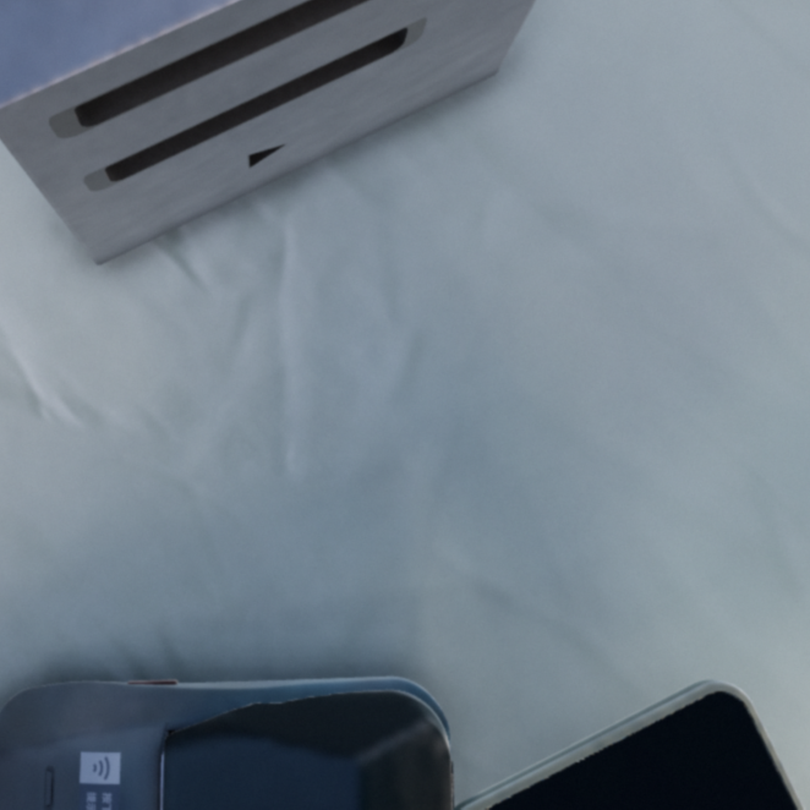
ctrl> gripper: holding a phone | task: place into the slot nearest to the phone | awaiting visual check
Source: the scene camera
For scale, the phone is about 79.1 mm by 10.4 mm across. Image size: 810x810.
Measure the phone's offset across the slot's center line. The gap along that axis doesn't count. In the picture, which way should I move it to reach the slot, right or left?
right

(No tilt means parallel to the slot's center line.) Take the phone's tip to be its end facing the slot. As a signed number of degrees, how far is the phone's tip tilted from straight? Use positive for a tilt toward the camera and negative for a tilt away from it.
-2°

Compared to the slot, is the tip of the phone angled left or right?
Right.

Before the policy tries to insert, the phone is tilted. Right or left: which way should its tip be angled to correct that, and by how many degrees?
Left, 3 degrees

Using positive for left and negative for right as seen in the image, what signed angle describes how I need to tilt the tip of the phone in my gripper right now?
3°
